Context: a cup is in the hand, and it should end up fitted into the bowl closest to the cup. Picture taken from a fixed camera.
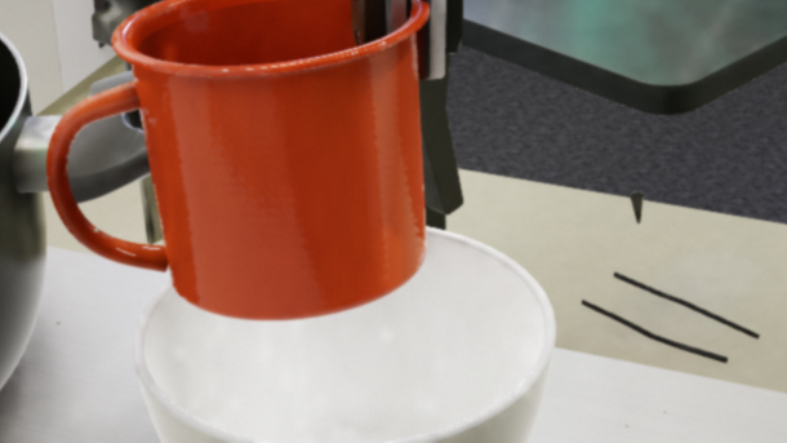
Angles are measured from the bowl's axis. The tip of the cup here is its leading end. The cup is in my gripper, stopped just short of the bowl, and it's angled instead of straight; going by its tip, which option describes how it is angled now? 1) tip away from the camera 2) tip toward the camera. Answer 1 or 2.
2
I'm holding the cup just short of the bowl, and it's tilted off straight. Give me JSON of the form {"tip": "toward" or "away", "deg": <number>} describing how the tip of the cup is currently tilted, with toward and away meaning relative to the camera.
{"tip": "toward", "deg": 6.3}
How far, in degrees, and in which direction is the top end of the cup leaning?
2.7° to the left
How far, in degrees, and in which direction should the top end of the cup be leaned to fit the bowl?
2.7° to the right
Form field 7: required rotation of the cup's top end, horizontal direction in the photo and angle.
Right, 2.7°
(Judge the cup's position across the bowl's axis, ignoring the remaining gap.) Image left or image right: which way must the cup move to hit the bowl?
Image right
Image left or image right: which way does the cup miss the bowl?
Image left
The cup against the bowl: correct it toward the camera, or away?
toward the camera
